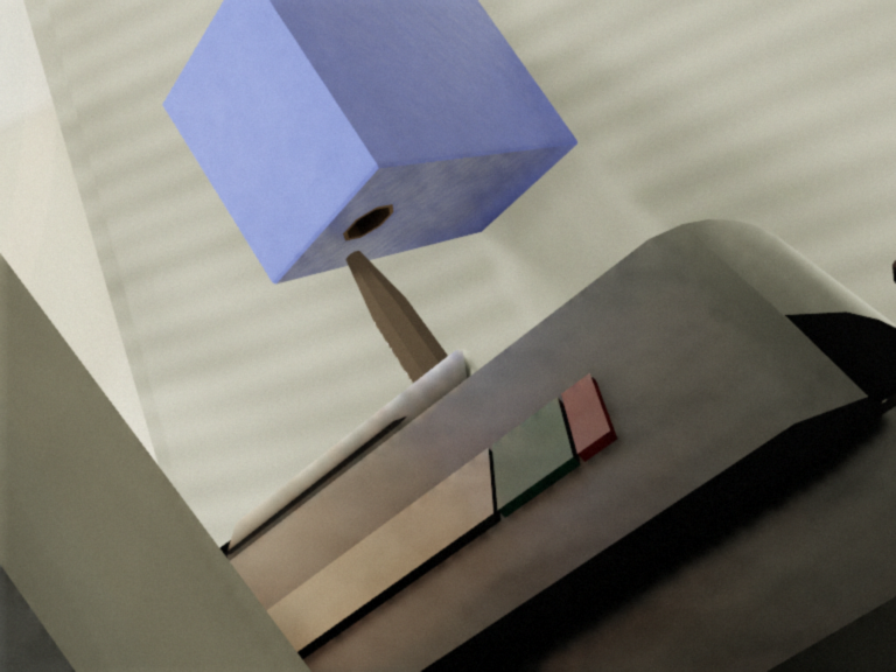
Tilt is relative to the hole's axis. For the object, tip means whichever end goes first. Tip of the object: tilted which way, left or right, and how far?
1.5° to the left
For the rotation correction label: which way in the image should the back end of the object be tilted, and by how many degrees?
Left, 1.5°
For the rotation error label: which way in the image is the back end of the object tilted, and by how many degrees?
Right, 1.5°
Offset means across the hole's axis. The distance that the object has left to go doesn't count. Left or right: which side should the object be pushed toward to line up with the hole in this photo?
right
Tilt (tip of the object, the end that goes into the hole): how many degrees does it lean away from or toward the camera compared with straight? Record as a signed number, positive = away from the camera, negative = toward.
5.4°
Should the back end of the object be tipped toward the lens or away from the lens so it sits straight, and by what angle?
Away from the lens, 5.4°
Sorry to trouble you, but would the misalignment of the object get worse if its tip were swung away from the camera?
Yes
